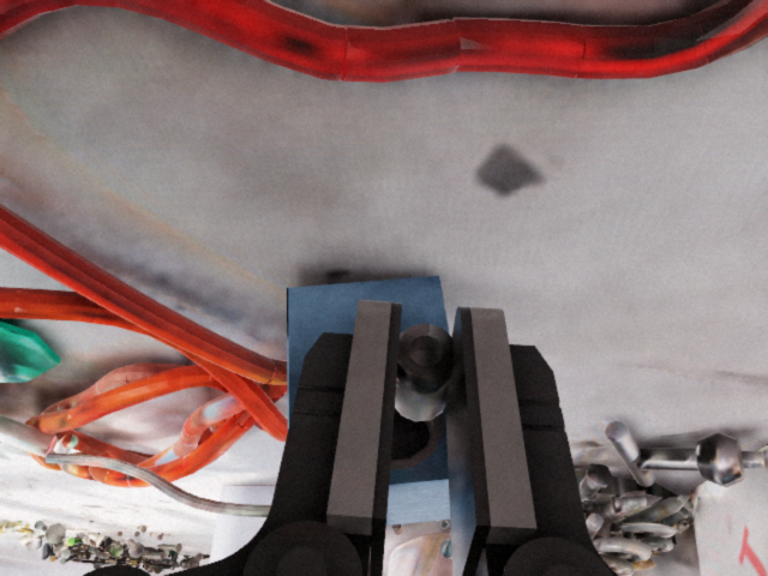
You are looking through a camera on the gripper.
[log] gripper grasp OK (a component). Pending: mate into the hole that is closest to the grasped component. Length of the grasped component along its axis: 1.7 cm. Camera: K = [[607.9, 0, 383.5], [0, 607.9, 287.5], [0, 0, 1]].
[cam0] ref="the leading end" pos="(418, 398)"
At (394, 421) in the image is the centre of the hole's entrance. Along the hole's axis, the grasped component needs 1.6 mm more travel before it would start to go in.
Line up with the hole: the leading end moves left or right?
Left
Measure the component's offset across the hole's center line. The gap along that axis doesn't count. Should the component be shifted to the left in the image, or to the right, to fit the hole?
It should be shifted to the left.
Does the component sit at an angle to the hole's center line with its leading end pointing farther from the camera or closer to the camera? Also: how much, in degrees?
4 deg closer
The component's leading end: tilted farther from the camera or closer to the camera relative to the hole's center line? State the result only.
Closer
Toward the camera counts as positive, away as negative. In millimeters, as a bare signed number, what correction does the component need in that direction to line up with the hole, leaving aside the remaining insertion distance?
4.1
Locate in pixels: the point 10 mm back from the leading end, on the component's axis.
(422, 372)
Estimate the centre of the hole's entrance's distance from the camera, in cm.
11.3 cm
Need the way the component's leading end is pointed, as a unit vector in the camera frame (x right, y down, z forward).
[-0.02, 0.60, 0.80]
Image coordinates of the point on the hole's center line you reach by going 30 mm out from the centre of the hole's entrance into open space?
(396, 344)
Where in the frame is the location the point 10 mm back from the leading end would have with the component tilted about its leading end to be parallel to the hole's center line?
(420, 375)
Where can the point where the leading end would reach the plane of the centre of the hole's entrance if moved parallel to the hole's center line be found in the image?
(418, 402)
